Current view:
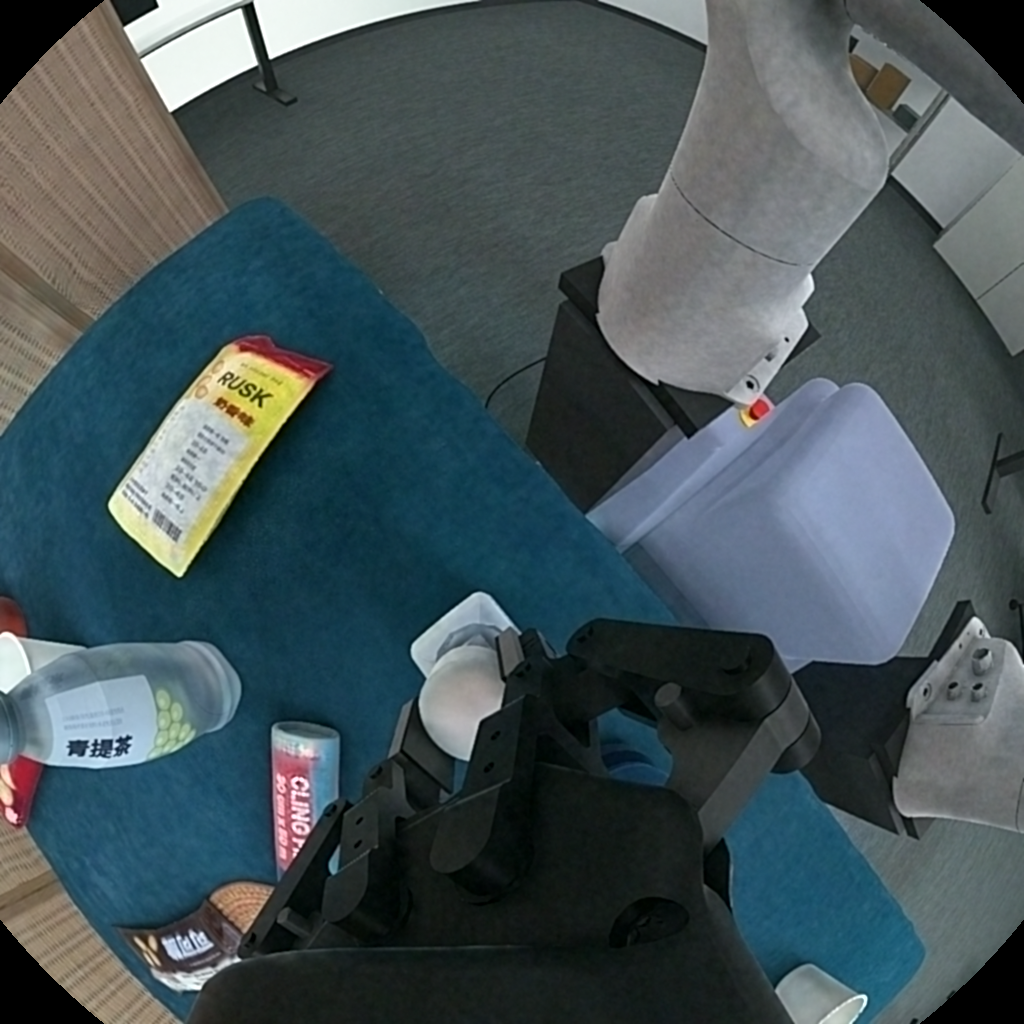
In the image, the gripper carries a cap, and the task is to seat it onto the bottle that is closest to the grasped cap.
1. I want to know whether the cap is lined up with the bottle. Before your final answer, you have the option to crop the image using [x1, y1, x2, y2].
[290, 530, 560, 800]
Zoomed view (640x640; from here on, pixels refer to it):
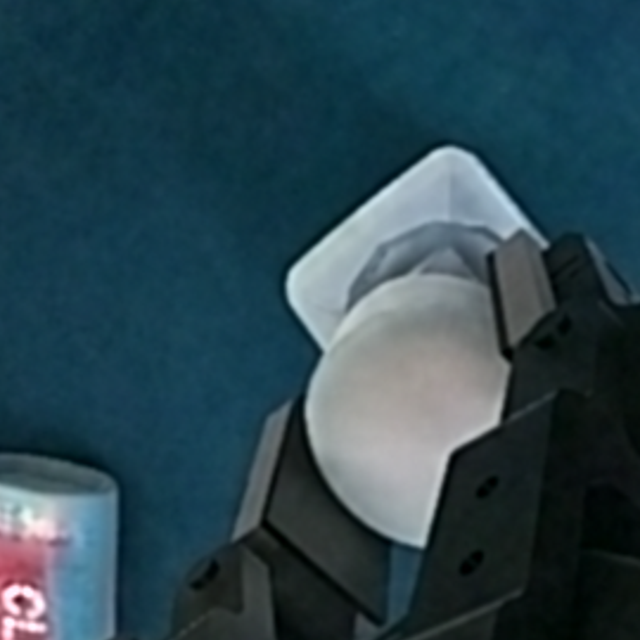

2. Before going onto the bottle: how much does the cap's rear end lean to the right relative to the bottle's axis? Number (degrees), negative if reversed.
-5

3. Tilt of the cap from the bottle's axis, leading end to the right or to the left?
right

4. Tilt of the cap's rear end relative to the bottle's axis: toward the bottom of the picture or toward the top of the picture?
down

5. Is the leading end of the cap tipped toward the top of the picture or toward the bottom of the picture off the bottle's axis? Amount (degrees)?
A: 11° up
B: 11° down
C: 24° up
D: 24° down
A

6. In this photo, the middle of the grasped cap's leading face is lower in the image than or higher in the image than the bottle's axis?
lower

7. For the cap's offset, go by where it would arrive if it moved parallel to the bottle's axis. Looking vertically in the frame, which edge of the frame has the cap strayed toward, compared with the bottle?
The bottom edge
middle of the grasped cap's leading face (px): (442, 392)
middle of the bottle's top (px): (448, 326)
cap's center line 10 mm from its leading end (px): (434, 417)
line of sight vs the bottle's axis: 7°
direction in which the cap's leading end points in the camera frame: [0.03, 0.03, 1.00]

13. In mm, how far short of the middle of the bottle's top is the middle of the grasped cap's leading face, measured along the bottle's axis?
Hard to tell from nearly end-on: about 1 to 18 mm. A look from the side would help.
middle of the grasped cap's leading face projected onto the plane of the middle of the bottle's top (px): (442, 384)
